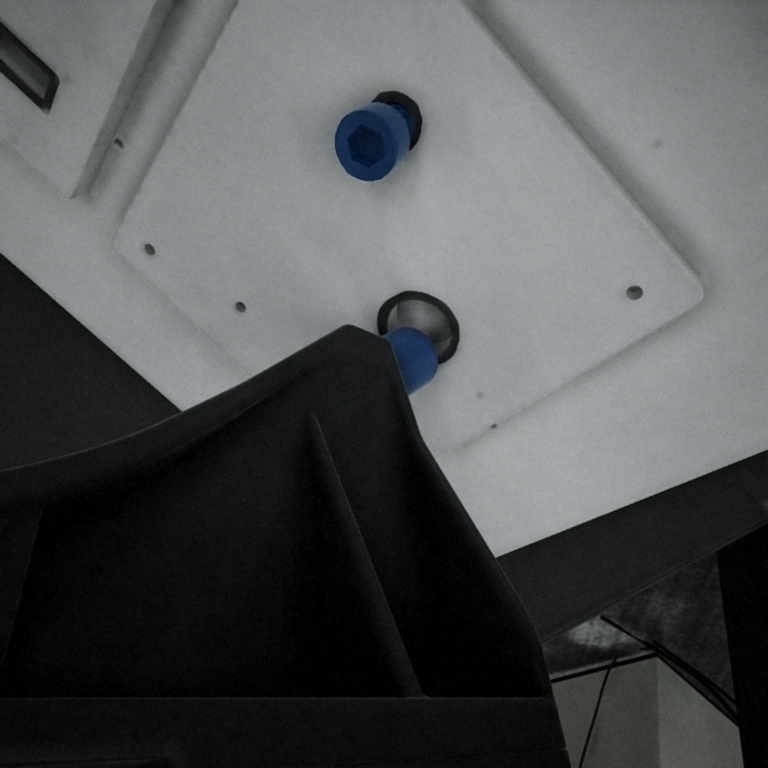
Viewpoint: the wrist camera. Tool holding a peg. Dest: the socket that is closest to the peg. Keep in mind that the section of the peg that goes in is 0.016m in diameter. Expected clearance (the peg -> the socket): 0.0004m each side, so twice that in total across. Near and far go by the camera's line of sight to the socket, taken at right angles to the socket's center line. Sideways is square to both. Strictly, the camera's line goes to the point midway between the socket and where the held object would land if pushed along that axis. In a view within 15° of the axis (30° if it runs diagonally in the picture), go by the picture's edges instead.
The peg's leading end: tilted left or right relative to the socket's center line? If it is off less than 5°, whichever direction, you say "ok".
right
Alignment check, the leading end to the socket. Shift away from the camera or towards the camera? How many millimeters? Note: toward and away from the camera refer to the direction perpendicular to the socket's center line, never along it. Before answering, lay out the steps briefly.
Leading end at (411, 356), socket at (418, 330)
Gap along the axis ≈ 5.2 mm
Pushed straight in, it lands at (417, 346)
Its miss has a component of 14.7 px away from the camera
Scale that way ≈ 3.19 px/mm
Offset = 14.7 / 3.19 = 4.6 mm
Answer: towards, 4.6 mm
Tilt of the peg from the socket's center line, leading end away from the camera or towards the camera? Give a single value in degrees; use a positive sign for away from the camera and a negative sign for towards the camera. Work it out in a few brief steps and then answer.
Leading end at (411, 356)
10 mm back along its center line: (390, 368)
If it were straight, that would be at (398, 378)
The difference has a component of 3.1 px towards the camera
At about 3.23 px/mm, that's 3.1 / 3.23 = 1.0 mm
Its back end leans asin(1.0 / 10) = 6° that way, so its leading end points away from the camera
Answer: +6
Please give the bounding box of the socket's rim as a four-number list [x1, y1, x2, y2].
[386, 300, 451, 358]
